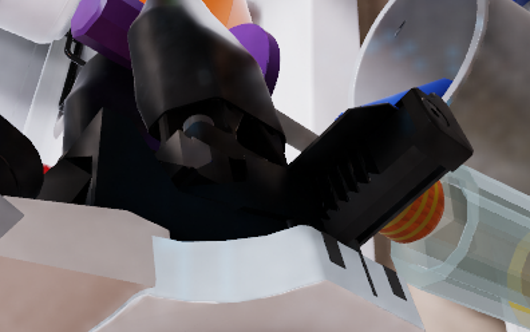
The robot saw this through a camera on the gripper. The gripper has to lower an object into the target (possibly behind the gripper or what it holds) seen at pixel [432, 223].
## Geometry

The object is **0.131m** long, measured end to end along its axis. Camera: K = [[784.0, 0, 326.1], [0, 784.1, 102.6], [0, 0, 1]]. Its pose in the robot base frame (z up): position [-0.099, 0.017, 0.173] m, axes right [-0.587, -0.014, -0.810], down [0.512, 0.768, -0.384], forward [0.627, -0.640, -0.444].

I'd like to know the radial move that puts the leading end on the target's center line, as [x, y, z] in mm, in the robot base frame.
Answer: [8.0, -4.1, 0.0]
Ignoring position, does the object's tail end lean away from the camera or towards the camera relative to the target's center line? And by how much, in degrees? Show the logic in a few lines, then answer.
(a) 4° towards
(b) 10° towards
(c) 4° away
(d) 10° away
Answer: Leading end at [419, 210]
50 mm back along its center line: [317, 148]
If it were straight, that would be at [296, 158]
The difference has a component of 12.9 px towards the camera
At about 1.47 px/mm, that's 12.9 / 1.47 = 8.8 mm
Its tail end leans asin(8.8 / 50) = 10° that way, so its leading end points away from the camera
So: b
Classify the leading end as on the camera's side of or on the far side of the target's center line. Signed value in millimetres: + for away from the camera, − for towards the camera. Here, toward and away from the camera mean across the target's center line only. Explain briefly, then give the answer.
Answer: Leading end at [419, 210], target at [432, 223]
Gap along the axis ≈ 13.5 mm
Pushed straight in, it lands at [448, 223]
Its miss has a component of 15.5 px towards the camera
Scale that way ≈ 1.77 px/mm
Offset = 15.5 / 1.77 = 8.8 mm
So: -8.8
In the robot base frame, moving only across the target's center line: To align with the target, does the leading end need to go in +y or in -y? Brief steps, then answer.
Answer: Move down in the image ≈ 2.1 mm, along [0.65, 0.76, 0.00]
Move away from the camera ≈ 8.8 mm, along [0.76, -0.65, 0.00]
y: 2.1 × 0.76 + 8.8 × -0.65 = -4.1 mm
So: -y
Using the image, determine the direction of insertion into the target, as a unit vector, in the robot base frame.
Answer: [0.00, 0.00, -1.00]
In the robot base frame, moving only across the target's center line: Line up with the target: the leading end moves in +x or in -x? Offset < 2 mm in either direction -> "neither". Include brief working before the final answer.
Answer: Move down in the image ≈ 2.1 mm, along [0.65, 0.76, 0.00]
Move away from the camera ≈ 8.8 mm, along [0.76, -0.65, 0.00]
x: 2.1 × 0.65 + 8.8 × 0.76 = 8.1 mm
So: +x
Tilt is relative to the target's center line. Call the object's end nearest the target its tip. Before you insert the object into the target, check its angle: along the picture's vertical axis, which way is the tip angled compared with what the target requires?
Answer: Down
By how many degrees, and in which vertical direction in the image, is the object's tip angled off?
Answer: 6° down
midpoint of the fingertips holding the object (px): [149, 27]
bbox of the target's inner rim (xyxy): [400, 176, 466, 271]
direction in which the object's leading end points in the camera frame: [0.68, 0.45, 0.58]
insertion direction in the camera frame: [0.81, 0.38, 0.44]
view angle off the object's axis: 45°
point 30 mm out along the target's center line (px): [365, 194]
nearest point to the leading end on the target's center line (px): [403, 210]
